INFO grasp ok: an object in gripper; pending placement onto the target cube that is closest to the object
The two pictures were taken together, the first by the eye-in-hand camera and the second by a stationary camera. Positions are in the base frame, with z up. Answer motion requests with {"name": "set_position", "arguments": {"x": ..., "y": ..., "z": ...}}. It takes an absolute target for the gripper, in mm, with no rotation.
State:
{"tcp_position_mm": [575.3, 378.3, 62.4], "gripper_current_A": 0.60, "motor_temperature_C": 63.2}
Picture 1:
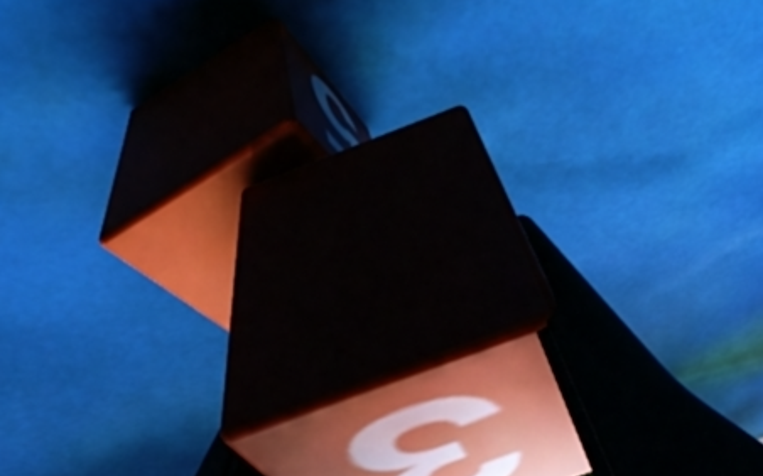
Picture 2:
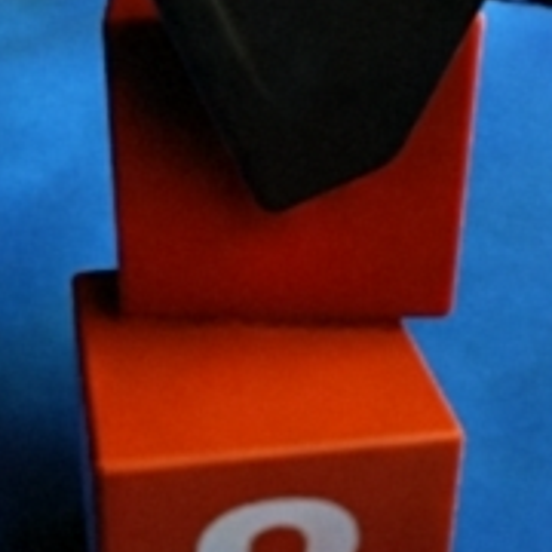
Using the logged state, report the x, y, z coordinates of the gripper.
[575.3, 378.3, 62.4]
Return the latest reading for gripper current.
0.60 A
